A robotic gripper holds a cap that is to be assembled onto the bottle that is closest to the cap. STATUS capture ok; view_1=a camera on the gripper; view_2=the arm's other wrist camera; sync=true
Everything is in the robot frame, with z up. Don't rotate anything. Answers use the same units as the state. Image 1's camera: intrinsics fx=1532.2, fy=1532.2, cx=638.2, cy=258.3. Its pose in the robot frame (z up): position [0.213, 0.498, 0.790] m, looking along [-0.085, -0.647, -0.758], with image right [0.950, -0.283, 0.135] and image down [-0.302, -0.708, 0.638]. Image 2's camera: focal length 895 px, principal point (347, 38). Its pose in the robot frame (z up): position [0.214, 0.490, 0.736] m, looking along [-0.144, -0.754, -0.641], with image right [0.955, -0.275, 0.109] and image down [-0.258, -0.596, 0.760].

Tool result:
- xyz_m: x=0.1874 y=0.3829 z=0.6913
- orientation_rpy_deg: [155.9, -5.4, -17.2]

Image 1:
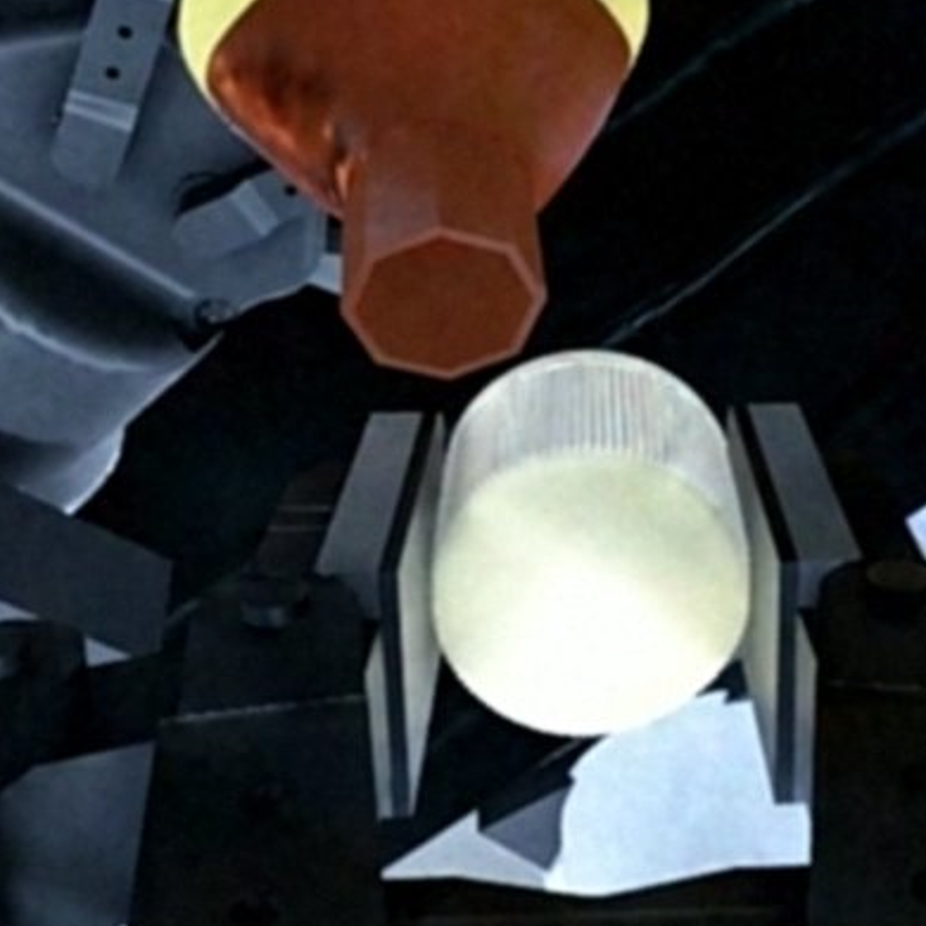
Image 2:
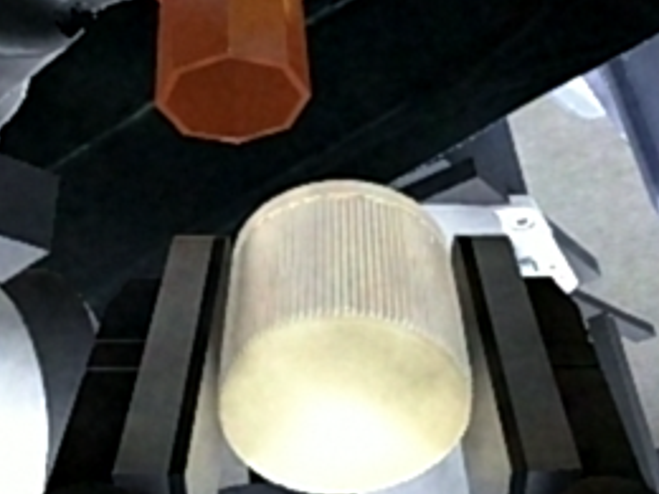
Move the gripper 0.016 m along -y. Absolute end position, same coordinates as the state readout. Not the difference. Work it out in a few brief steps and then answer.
Now at x=0.1874 y=0.3829 z=0.6913
Move by x=0.0000 y=-0.0160 z=0.0000
x: 0.1874 + 0.0000 = 0.1874
y: 0.3829 - 0.0160 = 0.3669
z: 0.6913 + 0.0000 = 0.6913
=> x=0.1874 y=0.3669 z=0.6913
